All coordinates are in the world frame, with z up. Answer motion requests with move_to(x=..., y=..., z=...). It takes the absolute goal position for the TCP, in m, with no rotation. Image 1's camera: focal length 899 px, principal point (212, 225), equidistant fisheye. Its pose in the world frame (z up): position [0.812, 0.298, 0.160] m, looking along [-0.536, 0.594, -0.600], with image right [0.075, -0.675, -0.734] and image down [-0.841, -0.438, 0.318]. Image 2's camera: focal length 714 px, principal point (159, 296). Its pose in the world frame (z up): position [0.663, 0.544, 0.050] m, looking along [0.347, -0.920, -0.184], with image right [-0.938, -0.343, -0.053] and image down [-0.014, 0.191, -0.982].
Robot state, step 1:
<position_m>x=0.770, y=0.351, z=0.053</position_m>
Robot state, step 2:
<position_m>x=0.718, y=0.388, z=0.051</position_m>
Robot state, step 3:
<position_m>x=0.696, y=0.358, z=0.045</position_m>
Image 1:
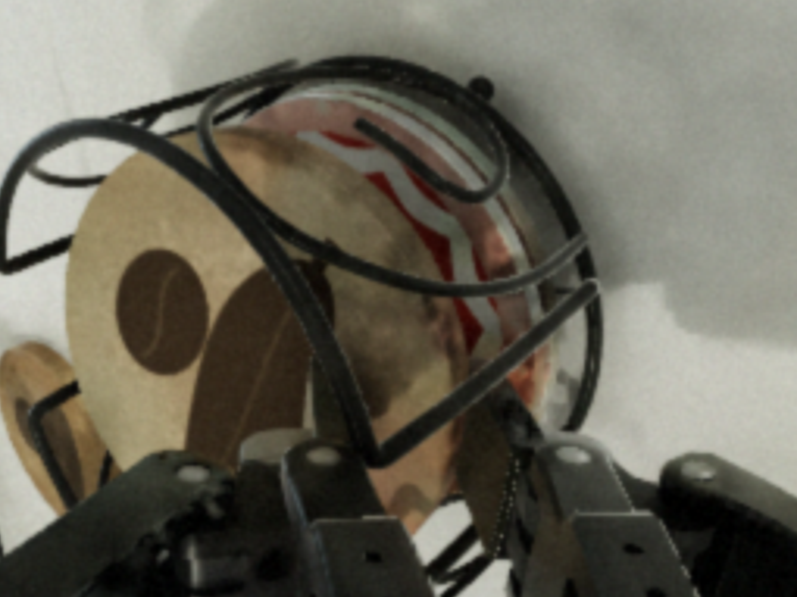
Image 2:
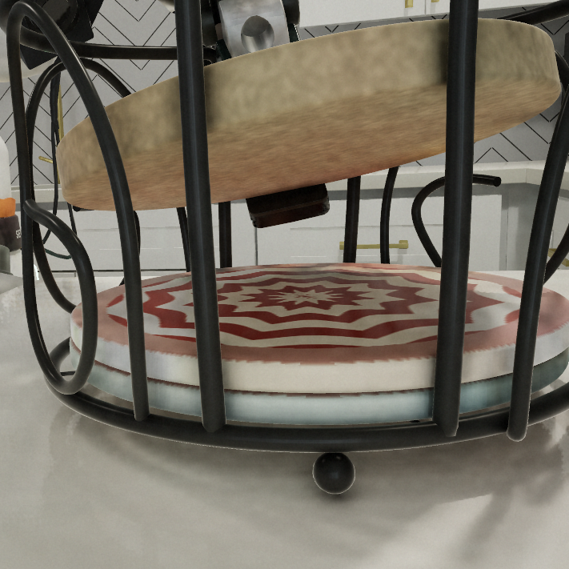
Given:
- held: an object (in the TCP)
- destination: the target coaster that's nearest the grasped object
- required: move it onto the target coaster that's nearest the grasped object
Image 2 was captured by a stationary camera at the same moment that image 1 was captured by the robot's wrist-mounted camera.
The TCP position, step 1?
x=0.770, y=0.351, z=0.053
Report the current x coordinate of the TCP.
0.696
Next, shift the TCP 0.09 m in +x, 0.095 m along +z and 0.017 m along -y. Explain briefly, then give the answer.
Now at x=0.696, y=0.358, z=0.045
Move by x=0.090, y=-0.017, z=0.095
x: 0.696 + 0.090 = 0.786
y: 0.358 - 0.017 = 0.341
z: 0.045 + 0.095 = 0.140
Final answer: move_to(x=0.786, y=0.341, z=0.140)
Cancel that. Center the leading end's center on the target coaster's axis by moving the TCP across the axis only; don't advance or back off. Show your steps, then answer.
Now at x=0.696, y=0.358, z=0.045
Move by x=-0.001, y=-0.001, z=0.000
x: 0.696 - 0.001 = 0.695
y: 0.358 - 0.001 = 0.357
z: 0.045 + 0.000 = 0.045
Final answer: move_to(x=0.695, y=0.357, z=0.045)
